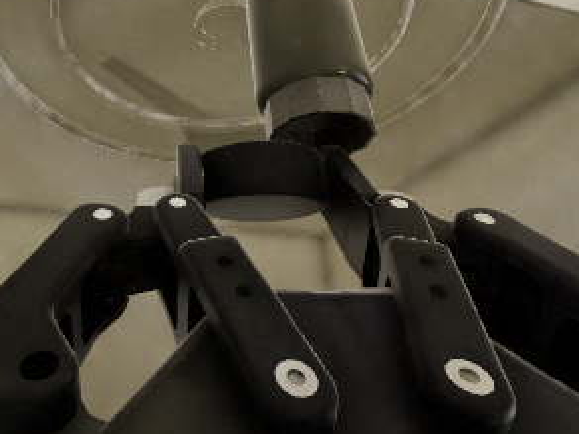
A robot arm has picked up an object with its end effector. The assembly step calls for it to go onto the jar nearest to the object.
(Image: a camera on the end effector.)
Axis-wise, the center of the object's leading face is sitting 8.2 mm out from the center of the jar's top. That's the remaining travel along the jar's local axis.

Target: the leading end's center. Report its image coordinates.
[257, 160]
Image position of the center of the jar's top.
[320, 138]
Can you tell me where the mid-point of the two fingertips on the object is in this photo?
[255, 173]
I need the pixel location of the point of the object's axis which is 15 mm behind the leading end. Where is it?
[260, 203]
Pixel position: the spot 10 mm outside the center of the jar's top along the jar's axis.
[325, 164]
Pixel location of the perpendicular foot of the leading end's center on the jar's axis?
[324, 159]
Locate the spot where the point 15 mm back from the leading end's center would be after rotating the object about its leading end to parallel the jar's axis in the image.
[262, 201]
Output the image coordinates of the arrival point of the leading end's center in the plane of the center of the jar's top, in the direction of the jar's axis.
[255, 139]
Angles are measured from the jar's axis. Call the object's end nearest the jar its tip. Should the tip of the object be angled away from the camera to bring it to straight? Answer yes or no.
yes
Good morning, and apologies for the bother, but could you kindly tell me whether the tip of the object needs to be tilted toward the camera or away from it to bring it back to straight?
Away
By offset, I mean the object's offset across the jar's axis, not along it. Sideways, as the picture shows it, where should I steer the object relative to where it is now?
Further right
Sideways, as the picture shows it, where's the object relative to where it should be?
Too far left
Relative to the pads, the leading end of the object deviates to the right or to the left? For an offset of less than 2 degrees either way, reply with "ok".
ok
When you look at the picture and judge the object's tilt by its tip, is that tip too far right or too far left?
The tip is too far right.
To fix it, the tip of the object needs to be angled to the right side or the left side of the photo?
It needs to be angled to the left side.
